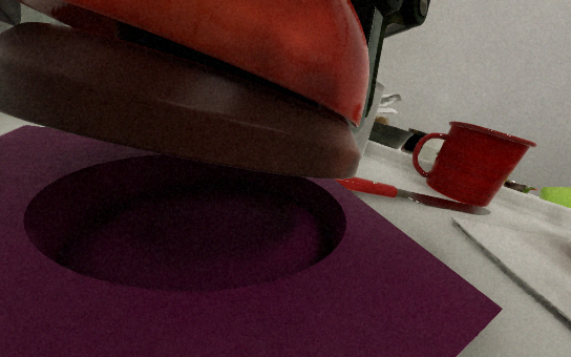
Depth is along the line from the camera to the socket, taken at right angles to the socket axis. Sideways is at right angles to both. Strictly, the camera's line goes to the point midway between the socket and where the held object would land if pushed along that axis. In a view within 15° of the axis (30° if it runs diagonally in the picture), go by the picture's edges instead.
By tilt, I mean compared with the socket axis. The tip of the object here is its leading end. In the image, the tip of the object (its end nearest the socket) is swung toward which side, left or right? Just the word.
left
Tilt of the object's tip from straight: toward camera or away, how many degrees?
Toward, 9°
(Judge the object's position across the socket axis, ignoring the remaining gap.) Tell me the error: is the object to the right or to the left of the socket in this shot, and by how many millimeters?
To the left, 1.0 millimeters
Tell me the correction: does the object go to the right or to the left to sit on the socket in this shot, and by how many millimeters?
To the right, 1.0 millimeters
